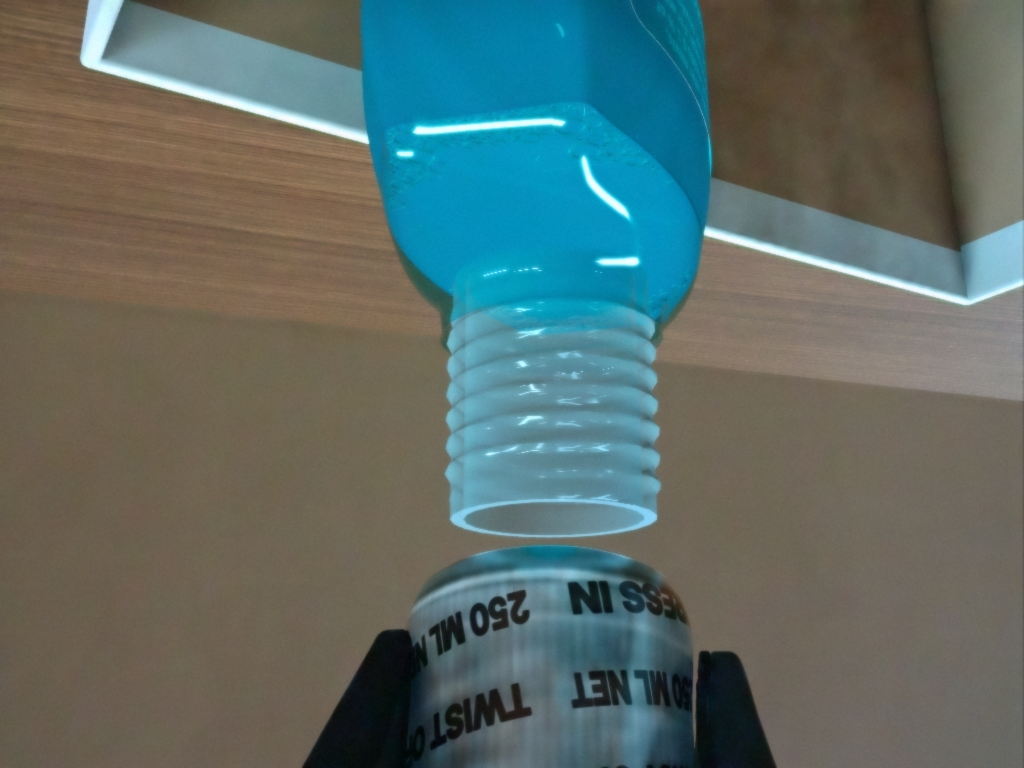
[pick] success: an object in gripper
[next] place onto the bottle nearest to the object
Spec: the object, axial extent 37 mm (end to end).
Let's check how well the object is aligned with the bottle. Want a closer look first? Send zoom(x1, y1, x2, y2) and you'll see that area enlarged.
zoom(390, 378, 780, 768)
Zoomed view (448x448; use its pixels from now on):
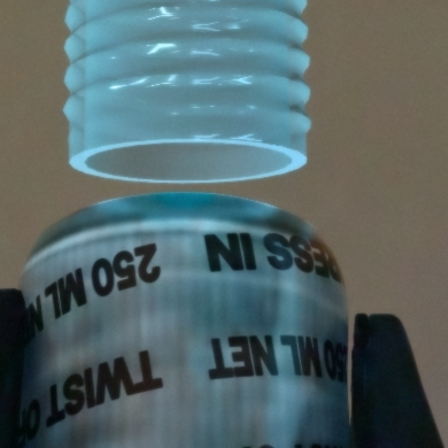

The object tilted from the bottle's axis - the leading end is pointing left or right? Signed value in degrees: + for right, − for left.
0

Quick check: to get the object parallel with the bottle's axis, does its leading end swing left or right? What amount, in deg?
0°

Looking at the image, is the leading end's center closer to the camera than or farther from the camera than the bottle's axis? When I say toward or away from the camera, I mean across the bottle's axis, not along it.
Farther

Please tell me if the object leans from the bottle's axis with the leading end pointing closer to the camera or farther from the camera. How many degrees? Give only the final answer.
16° farther

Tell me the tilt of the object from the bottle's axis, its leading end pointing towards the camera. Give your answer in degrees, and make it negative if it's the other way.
-16

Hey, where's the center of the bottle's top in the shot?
(187, 163)

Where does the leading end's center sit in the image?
(181, 253)

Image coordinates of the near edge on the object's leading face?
(180, 186)

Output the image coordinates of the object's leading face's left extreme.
(29, 253)

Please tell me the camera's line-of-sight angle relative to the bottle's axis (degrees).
79

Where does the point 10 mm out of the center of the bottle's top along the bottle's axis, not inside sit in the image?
(189, 265)

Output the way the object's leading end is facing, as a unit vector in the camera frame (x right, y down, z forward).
[0.01, -0.83, 0.55]

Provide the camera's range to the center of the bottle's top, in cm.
13.1 cm

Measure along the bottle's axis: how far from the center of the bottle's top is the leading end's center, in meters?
0.0080 m

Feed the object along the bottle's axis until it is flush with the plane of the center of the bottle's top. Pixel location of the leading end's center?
(180, 176)

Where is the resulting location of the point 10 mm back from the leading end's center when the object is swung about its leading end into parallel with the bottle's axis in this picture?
(182, 353)
